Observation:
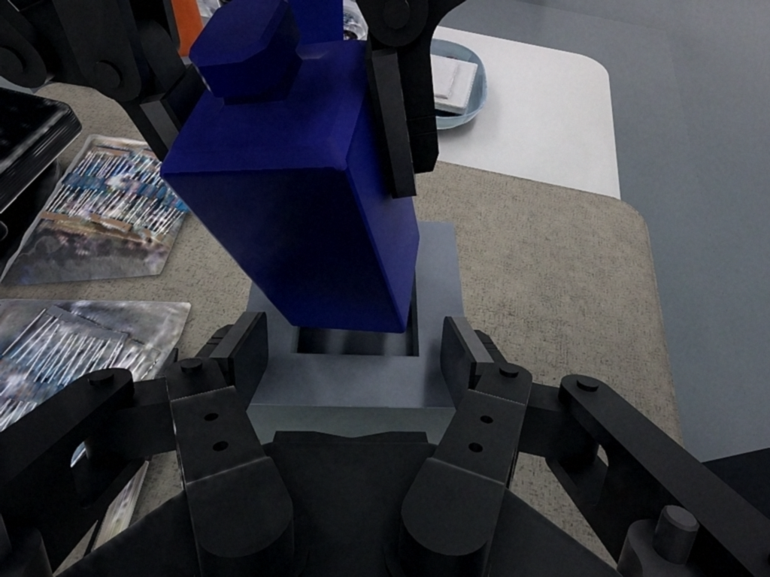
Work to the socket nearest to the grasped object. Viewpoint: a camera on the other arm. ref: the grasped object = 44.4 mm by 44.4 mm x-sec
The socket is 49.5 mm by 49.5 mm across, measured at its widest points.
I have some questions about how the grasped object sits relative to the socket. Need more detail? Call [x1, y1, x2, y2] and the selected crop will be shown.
[80, 0, 560, 480]
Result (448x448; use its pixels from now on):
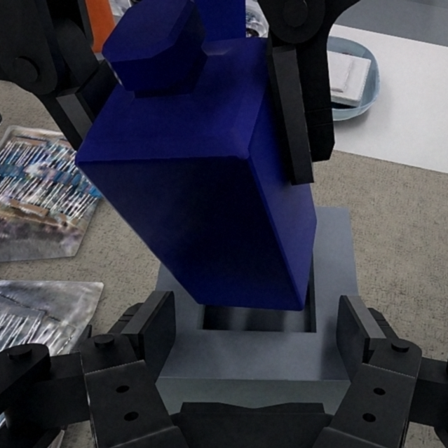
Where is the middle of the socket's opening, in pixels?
[259, 279]
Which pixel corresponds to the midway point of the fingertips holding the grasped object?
[219, 167]
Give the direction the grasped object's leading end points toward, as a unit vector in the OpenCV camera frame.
[0.19, 0.51, 0.84]
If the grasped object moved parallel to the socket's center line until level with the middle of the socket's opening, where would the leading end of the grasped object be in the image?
[259, 274]
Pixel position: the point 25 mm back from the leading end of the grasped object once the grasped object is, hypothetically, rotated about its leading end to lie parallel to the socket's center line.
[260, 223]
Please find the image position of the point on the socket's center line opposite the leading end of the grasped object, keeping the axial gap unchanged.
[259, 265]
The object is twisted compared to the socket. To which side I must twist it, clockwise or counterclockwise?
Counterclockwise
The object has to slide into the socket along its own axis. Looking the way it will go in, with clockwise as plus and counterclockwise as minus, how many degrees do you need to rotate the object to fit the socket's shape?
-9°
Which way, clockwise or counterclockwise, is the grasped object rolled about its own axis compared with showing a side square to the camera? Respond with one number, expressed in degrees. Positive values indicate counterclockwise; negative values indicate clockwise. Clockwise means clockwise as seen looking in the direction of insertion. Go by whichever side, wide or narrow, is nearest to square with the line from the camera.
-32
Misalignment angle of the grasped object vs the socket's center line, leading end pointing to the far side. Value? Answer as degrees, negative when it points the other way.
0
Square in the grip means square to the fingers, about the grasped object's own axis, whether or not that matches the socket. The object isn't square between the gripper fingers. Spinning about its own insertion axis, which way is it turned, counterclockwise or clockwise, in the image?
clockwise
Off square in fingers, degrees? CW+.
+11°
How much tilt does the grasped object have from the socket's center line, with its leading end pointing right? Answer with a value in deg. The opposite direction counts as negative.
15
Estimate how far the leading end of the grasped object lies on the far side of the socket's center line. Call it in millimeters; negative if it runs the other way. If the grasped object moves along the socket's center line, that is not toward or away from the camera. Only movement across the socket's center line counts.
2
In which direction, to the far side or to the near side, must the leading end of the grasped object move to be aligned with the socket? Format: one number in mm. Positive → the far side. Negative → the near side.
-2
